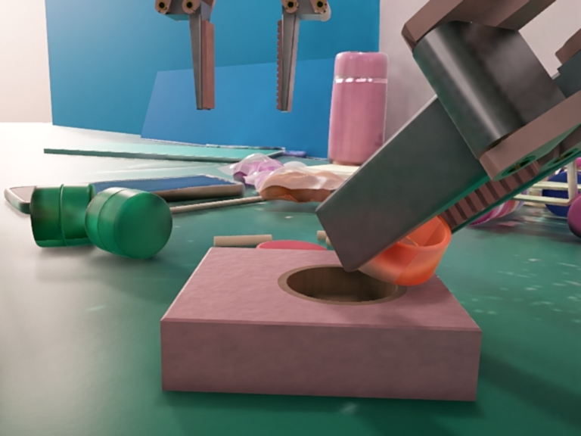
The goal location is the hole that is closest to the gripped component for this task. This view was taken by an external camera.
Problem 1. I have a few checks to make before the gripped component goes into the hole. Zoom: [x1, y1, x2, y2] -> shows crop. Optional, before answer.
[180, 80, 520, 420]
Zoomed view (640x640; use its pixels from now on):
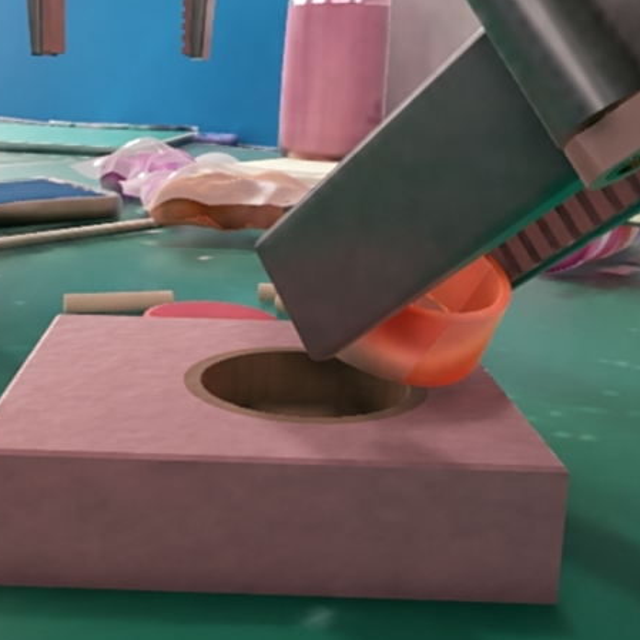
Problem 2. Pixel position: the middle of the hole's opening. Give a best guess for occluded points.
(303,380)
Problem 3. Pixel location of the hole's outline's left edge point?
(199,373)
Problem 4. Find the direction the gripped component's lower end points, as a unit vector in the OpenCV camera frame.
[-0.25, 0.85, 0.45]
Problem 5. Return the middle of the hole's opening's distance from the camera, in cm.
16.6 cm
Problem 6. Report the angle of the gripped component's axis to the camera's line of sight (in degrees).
62.5
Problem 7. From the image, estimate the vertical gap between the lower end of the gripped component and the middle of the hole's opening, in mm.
7.1
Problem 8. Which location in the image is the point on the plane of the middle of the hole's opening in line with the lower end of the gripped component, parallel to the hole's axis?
(379,370)
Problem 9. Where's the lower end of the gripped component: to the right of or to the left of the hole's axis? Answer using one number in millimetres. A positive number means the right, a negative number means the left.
12.3
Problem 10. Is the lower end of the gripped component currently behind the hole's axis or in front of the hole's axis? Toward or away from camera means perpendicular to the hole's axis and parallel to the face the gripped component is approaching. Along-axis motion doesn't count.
Behind
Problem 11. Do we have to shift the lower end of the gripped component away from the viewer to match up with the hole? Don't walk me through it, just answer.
No
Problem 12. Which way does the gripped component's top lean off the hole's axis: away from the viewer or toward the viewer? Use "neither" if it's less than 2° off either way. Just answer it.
Toward
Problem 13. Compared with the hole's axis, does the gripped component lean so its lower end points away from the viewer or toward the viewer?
Away
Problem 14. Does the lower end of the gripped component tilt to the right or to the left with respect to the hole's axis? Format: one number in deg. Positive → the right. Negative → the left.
-15.7
